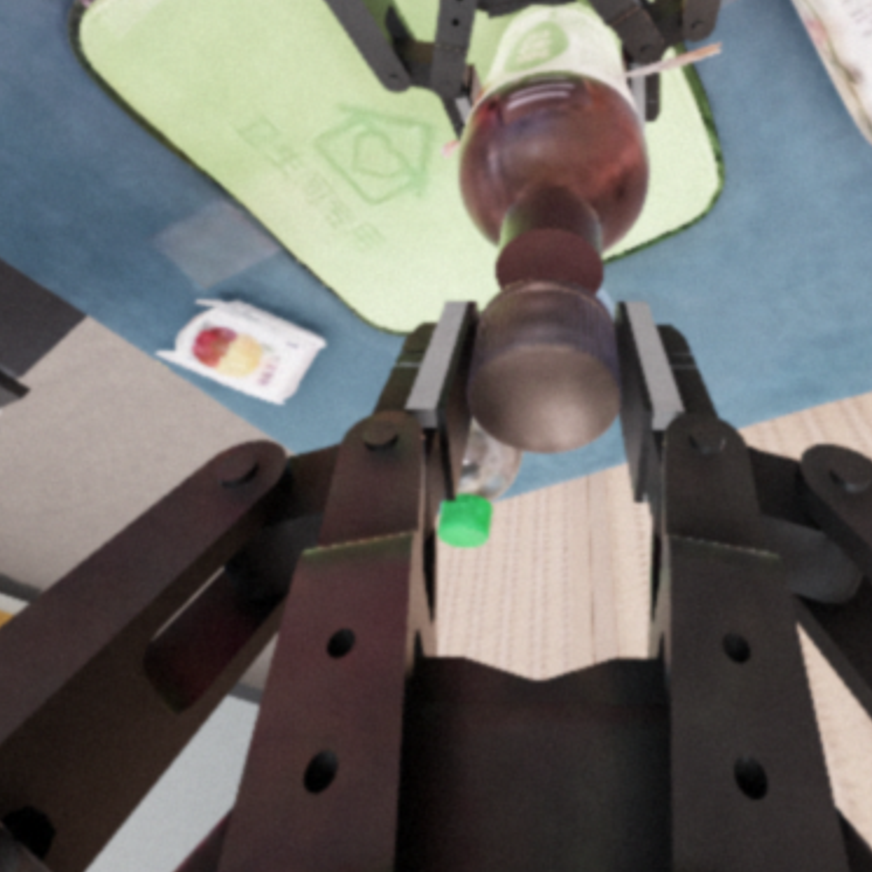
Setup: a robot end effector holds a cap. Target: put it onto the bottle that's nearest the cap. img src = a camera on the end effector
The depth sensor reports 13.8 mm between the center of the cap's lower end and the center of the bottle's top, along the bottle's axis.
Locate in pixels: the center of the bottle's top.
[549, 274]

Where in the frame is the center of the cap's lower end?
[546, 333]

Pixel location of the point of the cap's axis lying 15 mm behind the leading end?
[545, 377]

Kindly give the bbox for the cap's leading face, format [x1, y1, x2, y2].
[478, 276, 614, 383]

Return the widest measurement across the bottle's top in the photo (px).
109 px

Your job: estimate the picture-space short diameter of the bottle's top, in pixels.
85 px

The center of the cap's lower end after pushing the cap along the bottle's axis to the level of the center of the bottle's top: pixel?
[547, 294]

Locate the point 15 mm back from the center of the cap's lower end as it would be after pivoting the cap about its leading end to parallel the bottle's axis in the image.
[544, 383]

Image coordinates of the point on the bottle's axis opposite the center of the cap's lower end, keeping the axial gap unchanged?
[547, 311]

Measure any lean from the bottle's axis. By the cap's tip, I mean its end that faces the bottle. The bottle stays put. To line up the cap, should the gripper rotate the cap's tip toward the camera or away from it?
Rotate the tip 6.8° toward the camera.

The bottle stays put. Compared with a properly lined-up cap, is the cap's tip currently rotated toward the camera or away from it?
The tip is rotated 6.8° away from the camera.

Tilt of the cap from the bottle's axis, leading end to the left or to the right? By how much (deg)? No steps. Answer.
left, 0.6°

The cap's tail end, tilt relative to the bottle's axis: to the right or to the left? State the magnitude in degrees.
right, 0.6°

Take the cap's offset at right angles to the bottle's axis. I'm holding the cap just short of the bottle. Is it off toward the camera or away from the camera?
It's off away from the camera.

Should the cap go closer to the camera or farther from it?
Closer
